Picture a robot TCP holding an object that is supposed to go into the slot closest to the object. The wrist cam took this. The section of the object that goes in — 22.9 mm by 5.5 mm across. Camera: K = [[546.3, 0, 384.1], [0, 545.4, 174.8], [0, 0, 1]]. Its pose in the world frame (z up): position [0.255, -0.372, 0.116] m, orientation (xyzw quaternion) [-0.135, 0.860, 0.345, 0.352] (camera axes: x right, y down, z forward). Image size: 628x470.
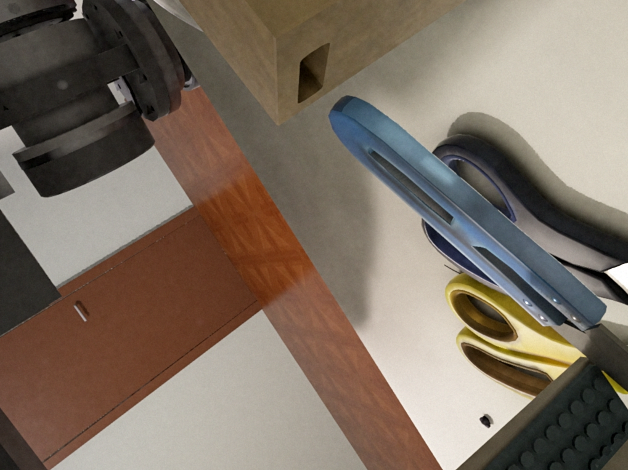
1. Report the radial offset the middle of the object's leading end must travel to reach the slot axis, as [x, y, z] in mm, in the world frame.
[1.6, 2.7, -2.6]
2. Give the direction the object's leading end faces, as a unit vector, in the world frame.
[0.88, -0.45, 0.17]
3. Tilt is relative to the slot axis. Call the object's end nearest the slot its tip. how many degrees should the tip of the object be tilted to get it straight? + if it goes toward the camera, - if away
-2.4°
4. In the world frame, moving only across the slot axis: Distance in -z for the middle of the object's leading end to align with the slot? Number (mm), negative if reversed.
+2.6
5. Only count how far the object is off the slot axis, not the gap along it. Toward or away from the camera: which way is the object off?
Toward the camera
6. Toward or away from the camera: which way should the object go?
Away from the camera
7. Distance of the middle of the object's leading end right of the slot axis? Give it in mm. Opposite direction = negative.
-0.5
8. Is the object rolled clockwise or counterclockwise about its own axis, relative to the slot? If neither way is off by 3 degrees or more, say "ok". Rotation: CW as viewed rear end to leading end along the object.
ok
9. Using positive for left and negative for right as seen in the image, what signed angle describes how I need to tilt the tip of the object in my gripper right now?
-9.9°
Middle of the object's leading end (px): [333, 106]
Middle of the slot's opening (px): [312, 75]
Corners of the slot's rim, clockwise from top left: [300, 59], [330, 40], [322, 88], [297, 105]
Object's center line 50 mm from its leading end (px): [507, 258]
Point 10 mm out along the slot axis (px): [339, 109]
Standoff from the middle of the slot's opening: 9.7 mm
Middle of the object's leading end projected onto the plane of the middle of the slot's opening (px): [307, 72]
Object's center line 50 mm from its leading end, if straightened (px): [479, 287]
